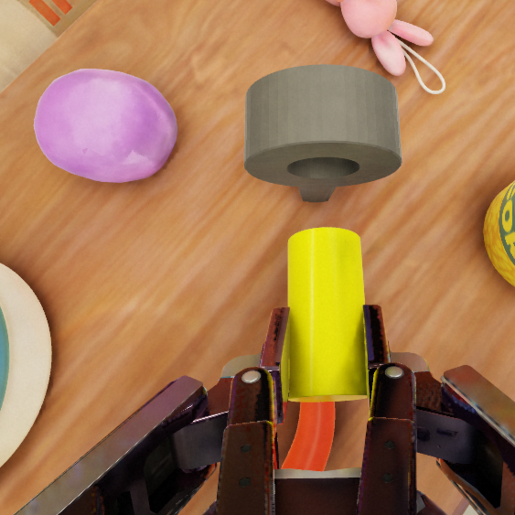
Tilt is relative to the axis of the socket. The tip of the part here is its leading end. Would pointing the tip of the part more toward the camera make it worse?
No

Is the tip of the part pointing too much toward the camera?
No

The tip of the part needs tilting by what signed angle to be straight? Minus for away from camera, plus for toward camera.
+13°
